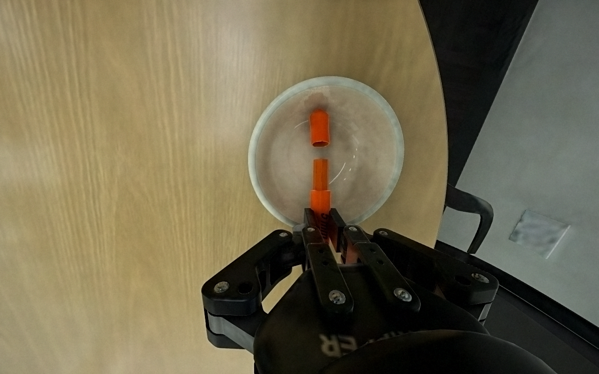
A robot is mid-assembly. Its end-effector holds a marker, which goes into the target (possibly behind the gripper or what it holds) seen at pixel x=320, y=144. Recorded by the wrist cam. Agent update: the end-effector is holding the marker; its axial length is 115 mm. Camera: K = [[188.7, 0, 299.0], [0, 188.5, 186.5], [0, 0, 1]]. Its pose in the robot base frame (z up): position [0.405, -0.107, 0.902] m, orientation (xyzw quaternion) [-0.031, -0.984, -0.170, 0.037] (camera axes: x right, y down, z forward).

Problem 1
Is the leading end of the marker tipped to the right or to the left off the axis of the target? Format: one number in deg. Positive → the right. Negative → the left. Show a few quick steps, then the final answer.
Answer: Leading end at (321, 159)
50 mm back along its center line: (320, 216)
If it were straight, that would be at (323, 217)
The difference has a component of 3.9 px to the left
At about 1.16 px/mm, that's 3.9 / 1.16 = 3.4 mm
Its back end leans asin(3.4 / 50) = 4° that way, so its leading end points to the right
So: 4

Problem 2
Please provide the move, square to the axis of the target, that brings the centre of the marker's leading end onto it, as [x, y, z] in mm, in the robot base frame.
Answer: [-1.7, 4.4, -8.7]

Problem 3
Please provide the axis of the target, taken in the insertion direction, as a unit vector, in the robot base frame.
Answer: [-0.05, -0.89, -0.45]

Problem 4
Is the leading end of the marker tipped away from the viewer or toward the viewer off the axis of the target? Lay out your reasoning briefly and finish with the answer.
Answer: If it were straight, the marker would be seen about 75° from end-on
It's seen about 84° from end-on
Its back end leans 84 - 75 = 9° away from the viewer, so its leading end points toward the viewer
So: Toward

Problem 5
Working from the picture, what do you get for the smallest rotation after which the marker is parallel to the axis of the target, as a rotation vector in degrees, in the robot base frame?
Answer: [10, -1, 2]

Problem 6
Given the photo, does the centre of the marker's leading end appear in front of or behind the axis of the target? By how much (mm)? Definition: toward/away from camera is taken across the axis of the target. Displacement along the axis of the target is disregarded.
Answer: Can't tell exactly from this view: somewhere between 17.0 mm in front and 5.0 mm in front. I'd look again from closer, or from another side.

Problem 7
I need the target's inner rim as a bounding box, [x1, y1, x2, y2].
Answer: [312, 141, 328, 146]

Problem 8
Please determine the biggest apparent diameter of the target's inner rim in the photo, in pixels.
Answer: 16 px

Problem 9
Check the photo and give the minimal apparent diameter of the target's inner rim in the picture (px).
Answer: 5 px

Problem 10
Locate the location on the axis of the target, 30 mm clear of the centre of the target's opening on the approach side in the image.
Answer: (321, 175)

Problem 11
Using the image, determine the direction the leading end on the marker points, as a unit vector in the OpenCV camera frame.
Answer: [0.01, -1.00, -0.05]

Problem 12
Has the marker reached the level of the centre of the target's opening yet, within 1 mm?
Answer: No

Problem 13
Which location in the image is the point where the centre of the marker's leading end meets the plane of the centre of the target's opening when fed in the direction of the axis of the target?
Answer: (320, 140)
